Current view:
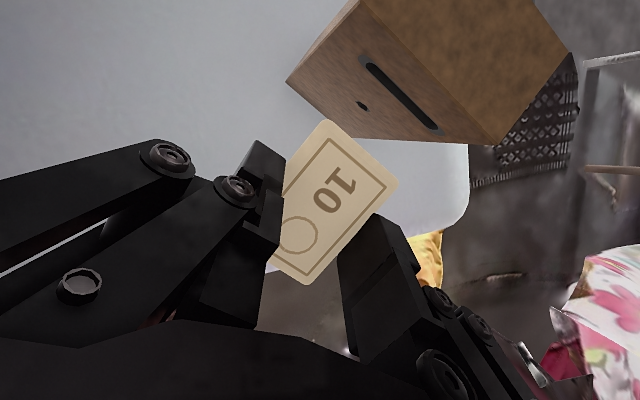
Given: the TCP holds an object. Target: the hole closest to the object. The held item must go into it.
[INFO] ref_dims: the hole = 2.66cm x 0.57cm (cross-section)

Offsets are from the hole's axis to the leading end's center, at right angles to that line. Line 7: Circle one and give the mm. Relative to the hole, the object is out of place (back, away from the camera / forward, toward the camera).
Forward, toward the camera, 7 mm

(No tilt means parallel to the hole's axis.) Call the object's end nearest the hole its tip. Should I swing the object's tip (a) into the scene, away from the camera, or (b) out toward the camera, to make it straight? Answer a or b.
a

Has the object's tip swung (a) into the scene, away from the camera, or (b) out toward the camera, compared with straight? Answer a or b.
b

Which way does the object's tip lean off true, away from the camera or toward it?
Toward

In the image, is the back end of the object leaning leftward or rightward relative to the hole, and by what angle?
Leftward, 4°

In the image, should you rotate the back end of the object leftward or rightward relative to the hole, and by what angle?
Rightward, 4°

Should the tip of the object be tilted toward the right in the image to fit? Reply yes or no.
no
